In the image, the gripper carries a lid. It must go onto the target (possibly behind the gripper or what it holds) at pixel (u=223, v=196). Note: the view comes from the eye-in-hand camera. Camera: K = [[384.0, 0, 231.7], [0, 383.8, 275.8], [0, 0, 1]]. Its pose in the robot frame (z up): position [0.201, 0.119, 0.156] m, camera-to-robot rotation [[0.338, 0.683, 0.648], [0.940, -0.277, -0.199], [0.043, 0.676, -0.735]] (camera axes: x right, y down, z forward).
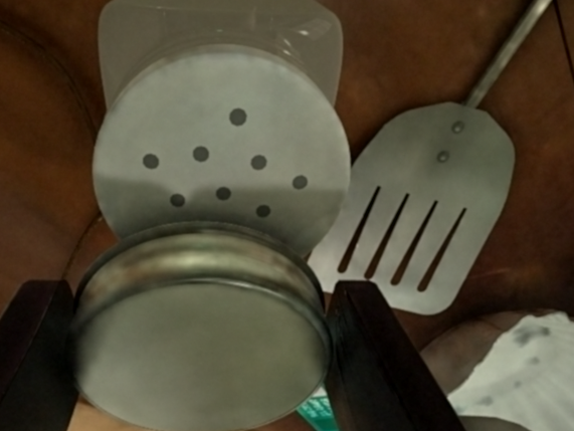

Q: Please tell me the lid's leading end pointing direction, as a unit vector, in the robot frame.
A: [0.01, -0.01, -1.00]

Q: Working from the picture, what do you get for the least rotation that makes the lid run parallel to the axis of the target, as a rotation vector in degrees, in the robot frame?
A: [1, 1, 0]

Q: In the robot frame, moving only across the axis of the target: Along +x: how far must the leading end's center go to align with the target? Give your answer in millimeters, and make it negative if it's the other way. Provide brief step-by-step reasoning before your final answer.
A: Move right ≈ 3.6 mm, along [0.37, 0.93, 0.00]
Move farther from the camera ≈ -23.1 mm, along [0.93, -0.37, 0.00]
x: 3.6 × 0.37 + -23.1 × 0.93 = -20.2 mm
=> -20.2

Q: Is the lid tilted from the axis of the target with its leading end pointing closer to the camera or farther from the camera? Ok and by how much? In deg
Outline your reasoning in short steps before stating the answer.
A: Leading end at (202, 322)
10 mm back along its center line: (201, 368)
If it were straight, that would be at (201, 369)
The difference has a component of 0.6 px closer to the camera
At about 3.5 px/mm, that's 0.6 / 3.5 = 0.2 mm
Its tail end leans asin(0.2 / 10) = 1° that way, so its leading end points farther from the camera
=> Farther, 1°

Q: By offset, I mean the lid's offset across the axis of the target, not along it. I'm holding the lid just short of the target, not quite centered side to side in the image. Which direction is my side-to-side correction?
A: Rightward.

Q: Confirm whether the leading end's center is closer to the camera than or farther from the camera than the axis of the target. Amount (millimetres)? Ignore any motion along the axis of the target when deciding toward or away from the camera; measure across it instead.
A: Farther, 23.1 mm
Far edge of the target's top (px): (221, 288)
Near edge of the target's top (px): (225, 52)
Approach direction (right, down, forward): [-0.04, -0.68, 0.74]
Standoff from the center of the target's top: 5.4 mm
